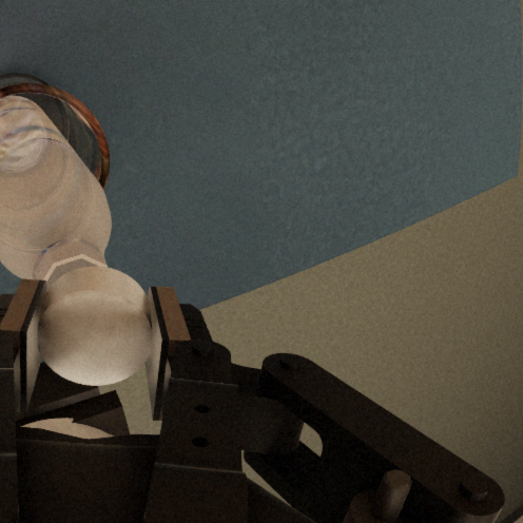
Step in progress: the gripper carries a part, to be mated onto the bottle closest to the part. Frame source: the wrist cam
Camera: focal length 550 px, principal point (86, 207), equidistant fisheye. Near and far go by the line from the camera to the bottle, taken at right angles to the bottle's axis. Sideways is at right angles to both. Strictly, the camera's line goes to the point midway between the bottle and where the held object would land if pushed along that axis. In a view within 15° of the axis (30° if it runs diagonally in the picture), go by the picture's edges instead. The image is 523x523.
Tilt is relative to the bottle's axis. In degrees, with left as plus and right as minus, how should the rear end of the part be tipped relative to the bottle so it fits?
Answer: -15°
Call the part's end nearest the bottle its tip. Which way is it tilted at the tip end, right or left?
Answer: right
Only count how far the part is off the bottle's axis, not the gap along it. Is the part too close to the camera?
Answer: Yes.
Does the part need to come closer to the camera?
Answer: No.
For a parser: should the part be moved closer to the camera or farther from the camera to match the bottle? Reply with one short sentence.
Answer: It should be moved farther from the camera.
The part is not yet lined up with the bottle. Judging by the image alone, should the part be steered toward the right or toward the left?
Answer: Toward the left
